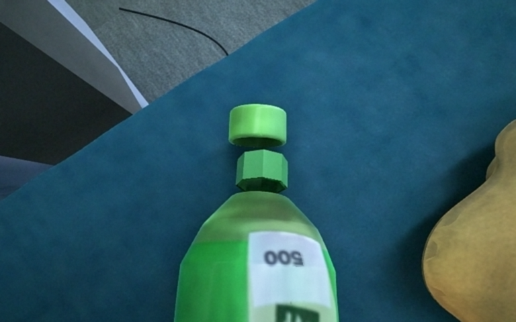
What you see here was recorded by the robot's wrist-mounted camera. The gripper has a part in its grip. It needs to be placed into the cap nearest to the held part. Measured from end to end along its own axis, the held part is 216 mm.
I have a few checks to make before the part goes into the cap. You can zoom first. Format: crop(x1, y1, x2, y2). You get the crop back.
crop(150, 80, 390, 320)
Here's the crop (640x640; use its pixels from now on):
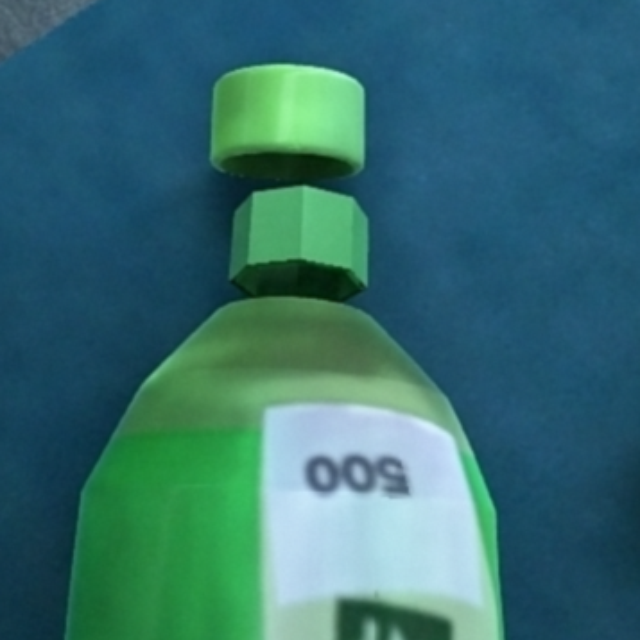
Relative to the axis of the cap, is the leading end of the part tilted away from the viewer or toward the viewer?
Away
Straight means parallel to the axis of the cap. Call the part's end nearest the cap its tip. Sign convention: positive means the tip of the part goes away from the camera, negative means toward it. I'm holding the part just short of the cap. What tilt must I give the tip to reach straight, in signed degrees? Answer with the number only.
-16
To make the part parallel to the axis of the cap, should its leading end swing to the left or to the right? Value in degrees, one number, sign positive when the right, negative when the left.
-1
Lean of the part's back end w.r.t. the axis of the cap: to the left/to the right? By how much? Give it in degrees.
Left, 1°
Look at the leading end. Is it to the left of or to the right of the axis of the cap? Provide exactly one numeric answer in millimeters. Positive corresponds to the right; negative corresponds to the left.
3.1
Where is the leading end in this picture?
(301, 215)
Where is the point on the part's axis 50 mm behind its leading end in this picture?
(288, 486)
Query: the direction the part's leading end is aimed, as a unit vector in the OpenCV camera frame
[0.05, -0.91, 0.42]
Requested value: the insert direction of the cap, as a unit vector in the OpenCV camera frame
[0.04, -0.99, 0.15]
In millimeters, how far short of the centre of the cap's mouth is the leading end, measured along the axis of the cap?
10.2 mm
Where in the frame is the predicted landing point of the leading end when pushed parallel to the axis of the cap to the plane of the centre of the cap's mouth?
(303, 163)
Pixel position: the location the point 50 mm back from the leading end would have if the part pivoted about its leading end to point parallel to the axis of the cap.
(291, 482)
